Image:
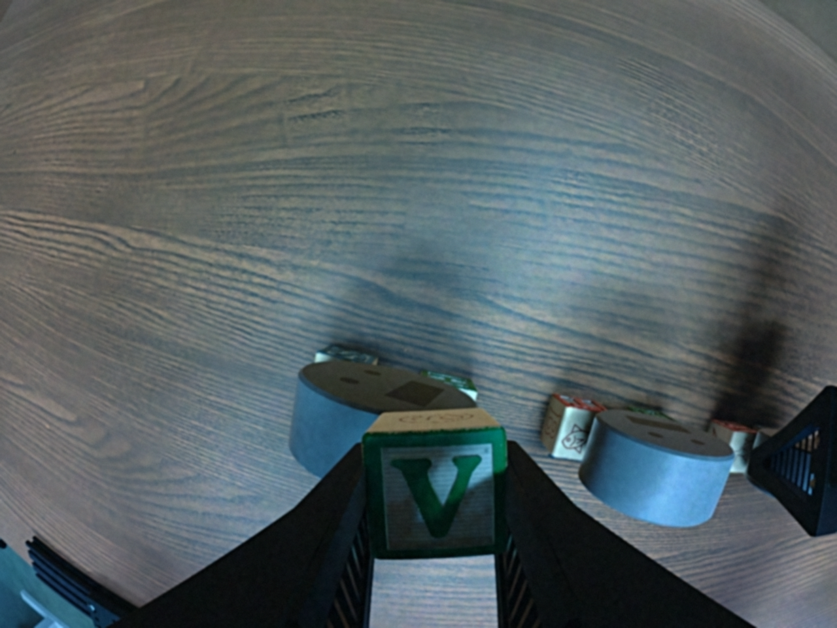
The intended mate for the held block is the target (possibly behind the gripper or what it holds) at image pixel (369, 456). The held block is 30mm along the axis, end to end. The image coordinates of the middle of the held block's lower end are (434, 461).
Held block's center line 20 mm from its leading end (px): (435, 484)
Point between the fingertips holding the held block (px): (435, 461)
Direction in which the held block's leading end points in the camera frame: [0.03, 0.11, 0.99]
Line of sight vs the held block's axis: 15°
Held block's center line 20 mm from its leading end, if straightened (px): (435, 496)
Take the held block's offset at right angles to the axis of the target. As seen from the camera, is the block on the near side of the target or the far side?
near
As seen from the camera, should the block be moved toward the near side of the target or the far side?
far
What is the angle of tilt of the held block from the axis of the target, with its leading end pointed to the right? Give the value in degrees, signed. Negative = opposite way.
2
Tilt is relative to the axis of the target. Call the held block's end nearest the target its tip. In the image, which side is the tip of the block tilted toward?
Right
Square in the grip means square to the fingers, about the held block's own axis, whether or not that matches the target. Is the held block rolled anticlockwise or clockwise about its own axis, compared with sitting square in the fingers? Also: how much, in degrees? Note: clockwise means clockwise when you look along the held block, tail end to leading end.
Anticlockwise, 2°
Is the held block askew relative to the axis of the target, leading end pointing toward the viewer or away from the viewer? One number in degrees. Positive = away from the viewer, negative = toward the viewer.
9
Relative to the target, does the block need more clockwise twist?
Yes.
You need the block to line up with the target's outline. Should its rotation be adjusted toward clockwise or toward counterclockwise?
It should be adjusted toward clockwise.
